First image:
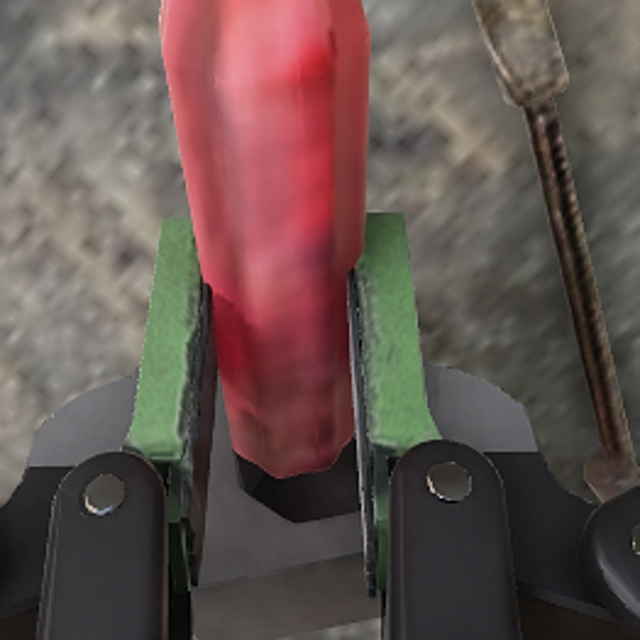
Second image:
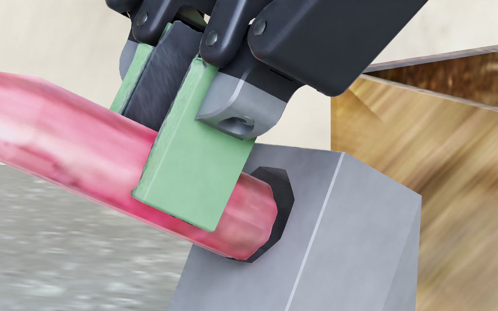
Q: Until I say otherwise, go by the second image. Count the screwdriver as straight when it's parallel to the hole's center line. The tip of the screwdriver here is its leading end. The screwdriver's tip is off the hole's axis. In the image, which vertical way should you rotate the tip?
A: Down
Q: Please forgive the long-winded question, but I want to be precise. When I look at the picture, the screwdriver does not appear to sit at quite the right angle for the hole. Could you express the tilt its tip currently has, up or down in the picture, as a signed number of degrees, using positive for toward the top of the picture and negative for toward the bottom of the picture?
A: +2°
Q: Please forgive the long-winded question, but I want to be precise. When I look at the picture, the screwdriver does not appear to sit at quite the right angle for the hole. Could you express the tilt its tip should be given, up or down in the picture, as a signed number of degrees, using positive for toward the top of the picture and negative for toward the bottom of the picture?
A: -2°
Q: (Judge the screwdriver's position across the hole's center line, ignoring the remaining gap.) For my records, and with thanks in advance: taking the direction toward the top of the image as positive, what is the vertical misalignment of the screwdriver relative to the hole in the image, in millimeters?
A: -2.7 mm
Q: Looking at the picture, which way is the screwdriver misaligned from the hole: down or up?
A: Down
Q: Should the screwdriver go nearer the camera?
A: No
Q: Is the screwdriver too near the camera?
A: Yes
